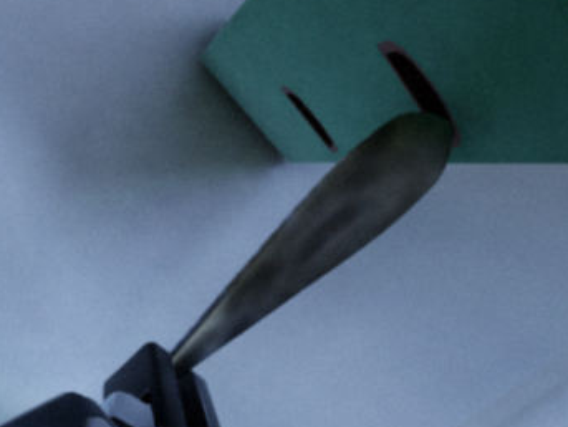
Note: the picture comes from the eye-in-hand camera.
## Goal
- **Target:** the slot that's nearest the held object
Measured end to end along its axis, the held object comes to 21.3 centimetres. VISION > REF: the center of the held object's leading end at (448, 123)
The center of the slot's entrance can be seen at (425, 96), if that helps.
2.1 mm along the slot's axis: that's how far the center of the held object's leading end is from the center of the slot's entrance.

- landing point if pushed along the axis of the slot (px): (456, 115)
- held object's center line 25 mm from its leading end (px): (353, 206)
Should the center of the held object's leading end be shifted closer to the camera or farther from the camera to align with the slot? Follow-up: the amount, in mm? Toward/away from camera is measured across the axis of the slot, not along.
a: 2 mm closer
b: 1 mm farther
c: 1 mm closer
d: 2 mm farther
d
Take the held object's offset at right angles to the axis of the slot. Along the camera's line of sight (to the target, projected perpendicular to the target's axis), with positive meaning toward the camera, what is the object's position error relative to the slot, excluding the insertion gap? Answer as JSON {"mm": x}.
{"mm": 2}
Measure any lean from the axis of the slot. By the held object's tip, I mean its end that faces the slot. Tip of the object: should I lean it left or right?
Left.
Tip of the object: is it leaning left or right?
Right.
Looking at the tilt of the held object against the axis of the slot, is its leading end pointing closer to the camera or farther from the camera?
closer
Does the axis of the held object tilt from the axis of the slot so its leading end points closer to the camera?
yes
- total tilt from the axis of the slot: 6°
